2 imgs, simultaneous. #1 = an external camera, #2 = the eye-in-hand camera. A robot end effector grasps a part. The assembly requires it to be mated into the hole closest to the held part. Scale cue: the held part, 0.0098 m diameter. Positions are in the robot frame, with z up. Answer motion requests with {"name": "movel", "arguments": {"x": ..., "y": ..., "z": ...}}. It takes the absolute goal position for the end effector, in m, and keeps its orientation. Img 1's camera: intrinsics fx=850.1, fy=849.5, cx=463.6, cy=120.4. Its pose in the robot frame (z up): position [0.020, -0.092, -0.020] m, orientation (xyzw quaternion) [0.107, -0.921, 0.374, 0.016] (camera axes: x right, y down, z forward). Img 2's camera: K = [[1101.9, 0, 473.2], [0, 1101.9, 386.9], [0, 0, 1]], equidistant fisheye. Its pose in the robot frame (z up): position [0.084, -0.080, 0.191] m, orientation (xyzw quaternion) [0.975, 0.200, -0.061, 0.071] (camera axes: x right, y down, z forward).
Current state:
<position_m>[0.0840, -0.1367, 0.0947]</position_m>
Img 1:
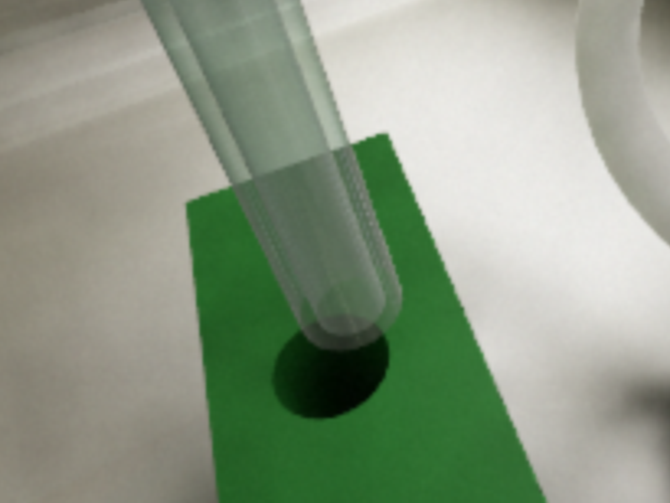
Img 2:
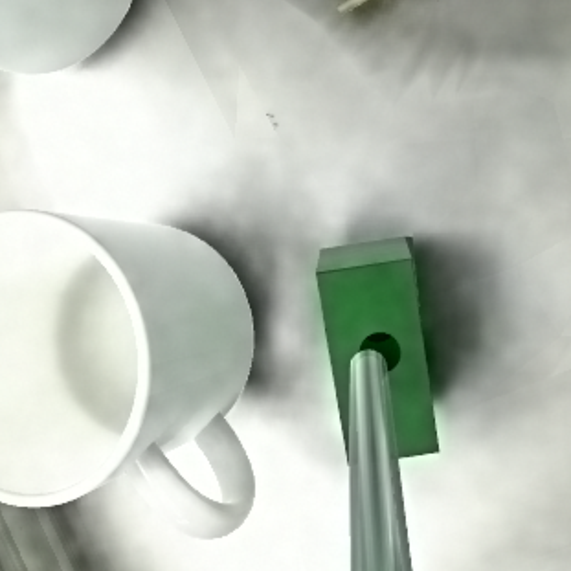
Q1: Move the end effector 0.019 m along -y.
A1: {"name": "movel", "arguments": {"x": 0.0840, "y": -0.1557, "z": 0.0947}}
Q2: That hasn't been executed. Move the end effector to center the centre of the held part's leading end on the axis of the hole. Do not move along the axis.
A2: {"name": "movel", "arguments": {"x": 0.0858, "y": -0.1327, "z": 0.0944}}
